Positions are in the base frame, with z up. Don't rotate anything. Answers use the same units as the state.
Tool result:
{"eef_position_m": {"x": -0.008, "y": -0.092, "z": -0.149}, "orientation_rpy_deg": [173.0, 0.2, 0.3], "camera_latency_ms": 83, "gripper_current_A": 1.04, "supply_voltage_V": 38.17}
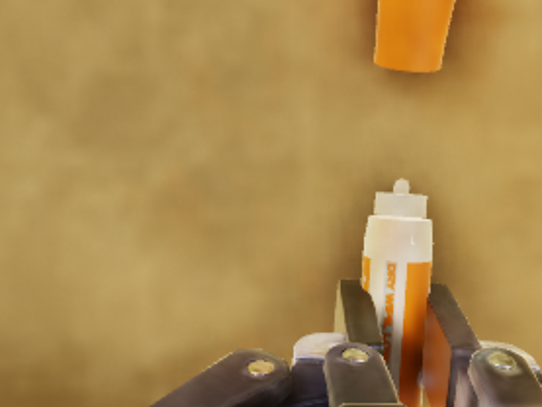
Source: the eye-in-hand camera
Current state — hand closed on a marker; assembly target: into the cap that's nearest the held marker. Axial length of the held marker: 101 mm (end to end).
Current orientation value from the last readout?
[173.0, 0.2, 0.3]
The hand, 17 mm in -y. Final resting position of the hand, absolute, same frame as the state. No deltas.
{"x": -0.008, "y": -0.109, "z": -0.149}
